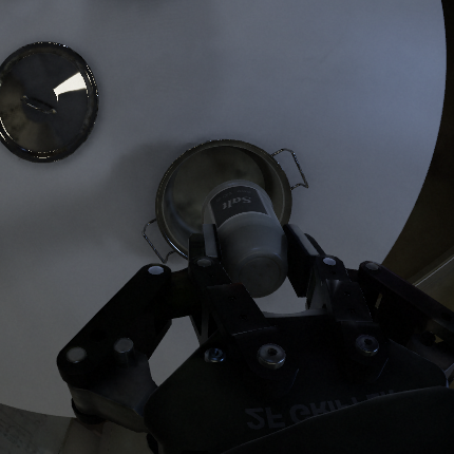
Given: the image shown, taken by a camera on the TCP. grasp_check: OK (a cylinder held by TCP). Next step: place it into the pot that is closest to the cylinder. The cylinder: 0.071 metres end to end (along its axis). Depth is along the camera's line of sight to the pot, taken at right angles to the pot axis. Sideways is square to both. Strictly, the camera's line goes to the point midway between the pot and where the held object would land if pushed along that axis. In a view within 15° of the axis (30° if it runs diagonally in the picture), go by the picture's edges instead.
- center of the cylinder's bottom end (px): [236, 213]
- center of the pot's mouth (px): [225, 208]
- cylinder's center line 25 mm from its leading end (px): [243, 230]
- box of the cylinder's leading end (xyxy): [200, 179, 271, 245]
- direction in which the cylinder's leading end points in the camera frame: [0.00, -0.39, 0.92]
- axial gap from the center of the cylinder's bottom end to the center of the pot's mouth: 27 mm
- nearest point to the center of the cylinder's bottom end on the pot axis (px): [230, 224]
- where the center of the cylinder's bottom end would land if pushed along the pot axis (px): [231, 199]
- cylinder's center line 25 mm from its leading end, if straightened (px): [243, 230]
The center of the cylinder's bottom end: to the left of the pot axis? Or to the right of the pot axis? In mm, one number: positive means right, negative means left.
6
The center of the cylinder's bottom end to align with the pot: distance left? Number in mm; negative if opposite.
6
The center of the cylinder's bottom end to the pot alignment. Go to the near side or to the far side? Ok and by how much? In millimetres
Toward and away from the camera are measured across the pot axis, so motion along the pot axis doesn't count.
6 mm to the far side
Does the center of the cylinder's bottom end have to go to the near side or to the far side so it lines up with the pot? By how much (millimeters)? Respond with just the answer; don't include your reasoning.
6 mm to the far side
